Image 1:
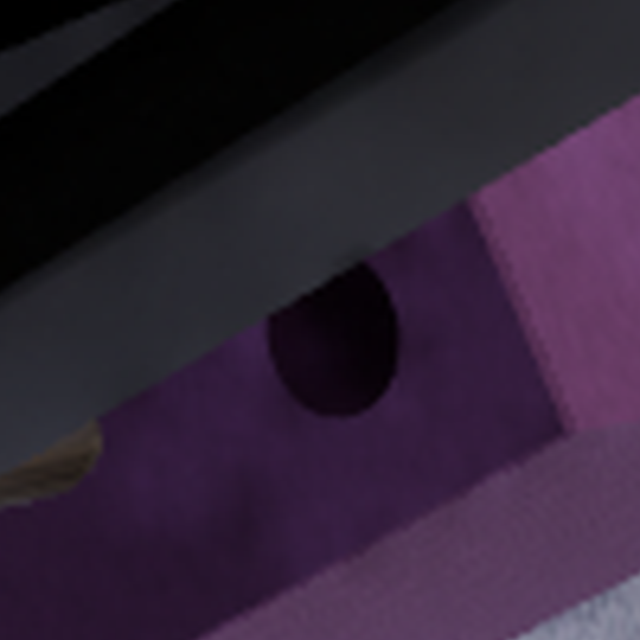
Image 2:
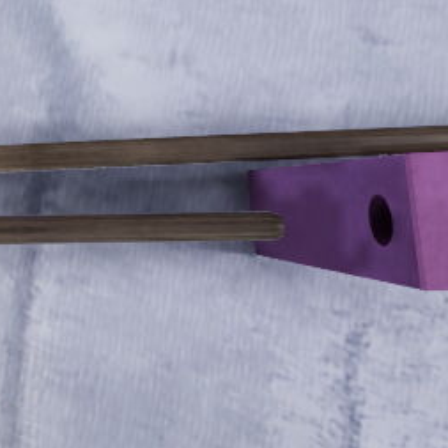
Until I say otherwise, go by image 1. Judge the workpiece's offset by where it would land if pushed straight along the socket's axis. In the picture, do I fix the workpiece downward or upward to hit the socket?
Fix it upward in the picture.
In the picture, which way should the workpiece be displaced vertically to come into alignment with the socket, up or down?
Up
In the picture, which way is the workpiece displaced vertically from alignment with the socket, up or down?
Down
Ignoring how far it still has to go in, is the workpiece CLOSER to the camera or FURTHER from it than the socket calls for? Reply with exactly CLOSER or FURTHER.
FURTHER
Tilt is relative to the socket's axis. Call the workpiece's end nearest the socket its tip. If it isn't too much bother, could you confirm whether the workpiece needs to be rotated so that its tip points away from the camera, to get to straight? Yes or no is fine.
Yes
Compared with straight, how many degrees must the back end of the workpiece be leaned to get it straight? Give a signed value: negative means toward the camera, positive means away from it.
-6°
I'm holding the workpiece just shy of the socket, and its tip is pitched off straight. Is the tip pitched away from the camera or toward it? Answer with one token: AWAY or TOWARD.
TOWARD
